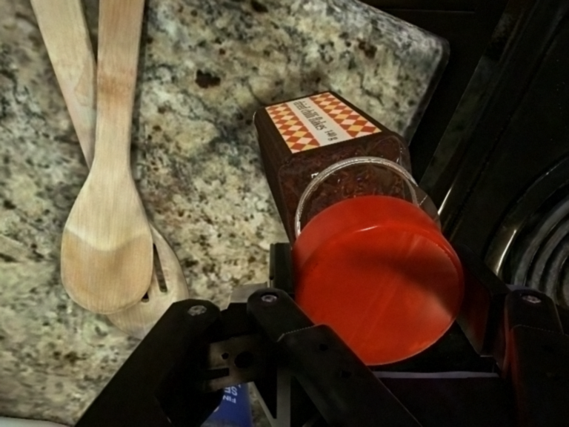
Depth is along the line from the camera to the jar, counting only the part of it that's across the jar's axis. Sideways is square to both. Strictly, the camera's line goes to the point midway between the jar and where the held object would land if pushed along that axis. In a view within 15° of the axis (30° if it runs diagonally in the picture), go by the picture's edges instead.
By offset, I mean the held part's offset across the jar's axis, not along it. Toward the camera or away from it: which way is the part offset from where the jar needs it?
Away
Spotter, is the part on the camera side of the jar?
No
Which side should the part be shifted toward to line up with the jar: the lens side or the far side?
the lens side
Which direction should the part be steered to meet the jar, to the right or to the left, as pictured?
It should be steered to the right.
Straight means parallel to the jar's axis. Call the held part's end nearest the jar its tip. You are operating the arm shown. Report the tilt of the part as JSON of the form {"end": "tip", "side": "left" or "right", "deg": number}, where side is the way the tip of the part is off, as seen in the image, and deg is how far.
{"end": "tip", "side": "right", "deg": 6}
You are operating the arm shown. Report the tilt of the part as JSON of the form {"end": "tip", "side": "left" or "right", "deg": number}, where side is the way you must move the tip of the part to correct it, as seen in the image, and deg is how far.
{"end": "tip", "side": "left", "deg": 6}
